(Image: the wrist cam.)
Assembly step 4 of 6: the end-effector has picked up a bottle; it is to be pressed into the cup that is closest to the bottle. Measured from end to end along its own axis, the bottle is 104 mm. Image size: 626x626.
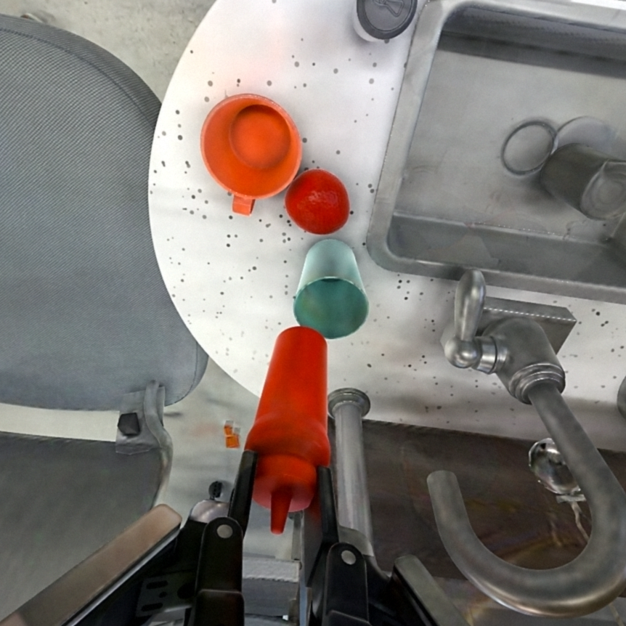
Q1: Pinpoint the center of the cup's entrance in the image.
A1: [330, 309]
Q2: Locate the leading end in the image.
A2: [301, 345]
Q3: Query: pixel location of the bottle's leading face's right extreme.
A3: [327, 347]
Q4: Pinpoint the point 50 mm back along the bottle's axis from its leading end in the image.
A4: [292, 413]
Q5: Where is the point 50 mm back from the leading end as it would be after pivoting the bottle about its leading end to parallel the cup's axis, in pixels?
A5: [295, 412]
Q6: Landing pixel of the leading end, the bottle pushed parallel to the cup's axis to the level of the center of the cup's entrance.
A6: [303, 319]
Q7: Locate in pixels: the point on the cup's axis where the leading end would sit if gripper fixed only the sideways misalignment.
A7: [331, 335]
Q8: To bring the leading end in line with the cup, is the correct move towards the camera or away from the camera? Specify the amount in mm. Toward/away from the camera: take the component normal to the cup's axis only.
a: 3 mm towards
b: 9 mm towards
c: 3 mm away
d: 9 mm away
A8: b
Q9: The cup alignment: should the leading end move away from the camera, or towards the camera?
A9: towards
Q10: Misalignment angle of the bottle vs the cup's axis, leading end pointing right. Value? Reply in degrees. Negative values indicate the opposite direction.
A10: 2
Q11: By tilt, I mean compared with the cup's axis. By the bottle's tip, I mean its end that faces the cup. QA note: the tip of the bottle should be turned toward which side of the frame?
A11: Left
